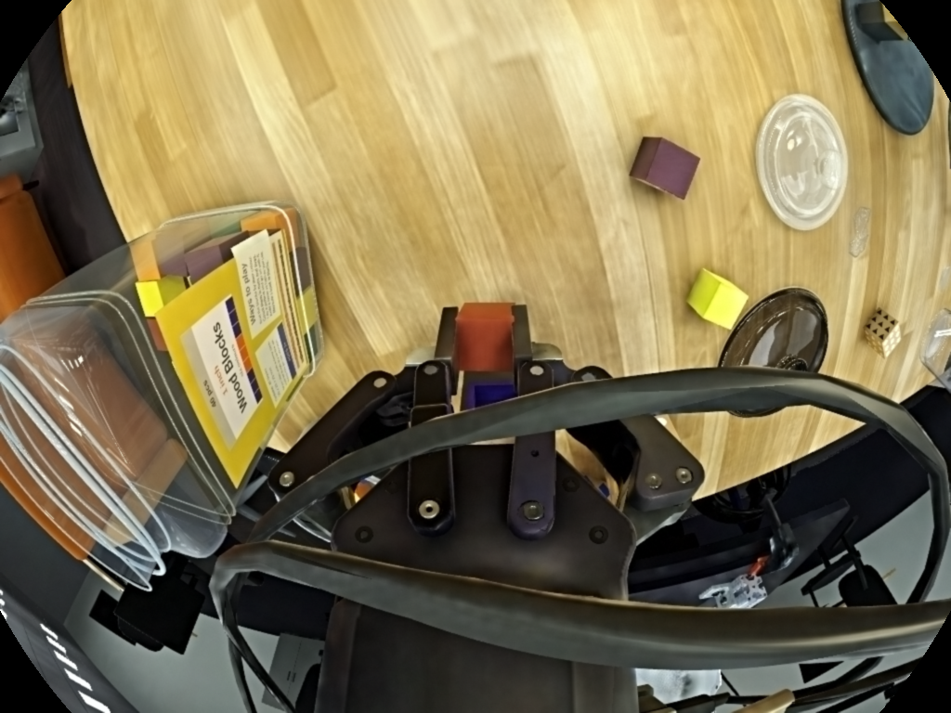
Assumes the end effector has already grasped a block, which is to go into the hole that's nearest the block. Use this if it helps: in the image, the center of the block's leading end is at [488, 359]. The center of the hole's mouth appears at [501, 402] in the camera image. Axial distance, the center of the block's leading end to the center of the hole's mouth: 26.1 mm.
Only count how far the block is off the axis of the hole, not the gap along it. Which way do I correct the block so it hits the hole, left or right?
right

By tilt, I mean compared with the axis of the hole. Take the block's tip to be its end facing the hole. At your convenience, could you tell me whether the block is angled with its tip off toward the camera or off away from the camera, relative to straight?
Toward

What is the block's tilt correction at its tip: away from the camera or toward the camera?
The tip needs 8° away from the camera.

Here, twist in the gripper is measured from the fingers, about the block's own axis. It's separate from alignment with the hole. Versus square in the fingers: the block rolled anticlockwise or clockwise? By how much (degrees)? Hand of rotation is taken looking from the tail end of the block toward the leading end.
Clockwise, 5°

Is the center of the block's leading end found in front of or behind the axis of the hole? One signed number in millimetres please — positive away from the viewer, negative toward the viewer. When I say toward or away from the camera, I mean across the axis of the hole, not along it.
0.8
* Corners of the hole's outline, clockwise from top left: [474, 385], [528, 384], [533, 420], [471, 422]
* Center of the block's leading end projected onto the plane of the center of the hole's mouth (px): [490, 401]
